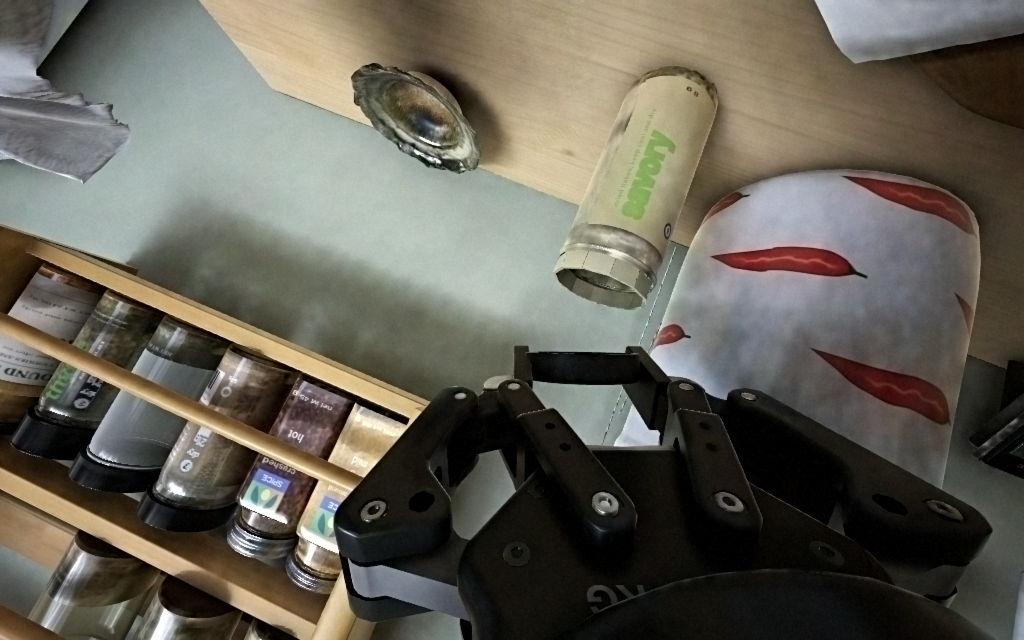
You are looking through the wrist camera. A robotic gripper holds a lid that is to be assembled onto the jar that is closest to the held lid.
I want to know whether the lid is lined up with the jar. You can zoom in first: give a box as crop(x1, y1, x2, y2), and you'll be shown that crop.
crop(490, 210, 690, 410)
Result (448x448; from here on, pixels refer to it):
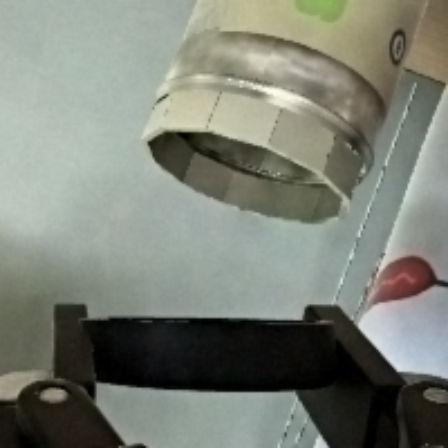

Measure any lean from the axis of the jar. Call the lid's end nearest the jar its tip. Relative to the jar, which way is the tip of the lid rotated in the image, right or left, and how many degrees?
Left, 21 degrees

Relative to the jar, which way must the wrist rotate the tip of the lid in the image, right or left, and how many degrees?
Right, 21 degrees

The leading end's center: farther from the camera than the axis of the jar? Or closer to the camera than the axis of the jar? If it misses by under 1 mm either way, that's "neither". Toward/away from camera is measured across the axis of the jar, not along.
farther

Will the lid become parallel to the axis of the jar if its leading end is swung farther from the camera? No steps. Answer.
yes

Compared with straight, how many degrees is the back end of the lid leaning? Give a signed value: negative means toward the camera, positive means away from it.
+9°
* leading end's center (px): (203, 319)
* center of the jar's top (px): (241, 178)
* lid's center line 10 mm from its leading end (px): (203, 369)
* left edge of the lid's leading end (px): (79, 317)
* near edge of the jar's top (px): (254, 141)
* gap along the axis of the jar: 29.9 mm
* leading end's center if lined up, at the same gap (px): (189, 312)
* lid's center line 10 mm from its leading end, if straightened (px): (185, 365)
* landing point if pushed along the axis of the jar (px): (254, 186)
